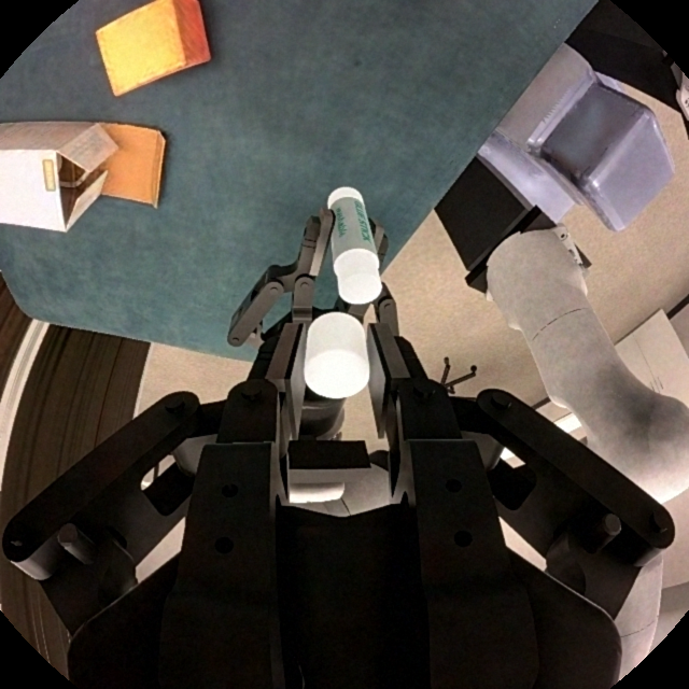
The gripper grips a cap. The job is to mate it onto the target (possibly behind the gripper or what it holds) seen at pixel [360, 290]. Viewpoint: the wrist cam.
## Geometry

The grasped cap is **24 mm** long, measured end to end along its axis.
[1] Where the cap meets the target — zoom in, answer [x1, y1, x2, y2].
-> [270, 250, 470, 450]
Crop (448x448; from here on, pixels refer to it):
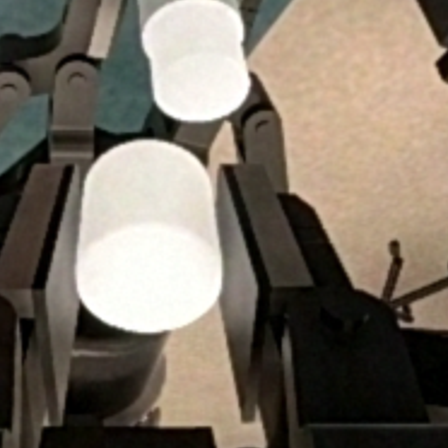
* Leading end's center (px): (147, 194)
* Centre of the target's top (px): (202, 90)
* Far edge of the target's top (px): (204, 121)
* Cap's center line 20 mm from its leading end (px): (149, 266)
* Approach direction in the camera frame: [-0.08, -0.84, 0.54]
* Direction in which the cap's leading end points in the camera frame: [-0.03, -0.60, 0.80]
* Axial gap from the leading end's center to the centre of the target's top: 26 mm
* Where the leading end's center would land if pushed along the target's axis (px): (139, 92)

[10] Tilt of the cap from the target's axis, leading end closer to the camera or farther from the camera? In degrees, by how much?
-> Farther, 20°

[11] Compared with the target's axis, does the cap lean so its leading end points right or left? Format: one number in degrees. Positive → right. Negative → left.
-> 1
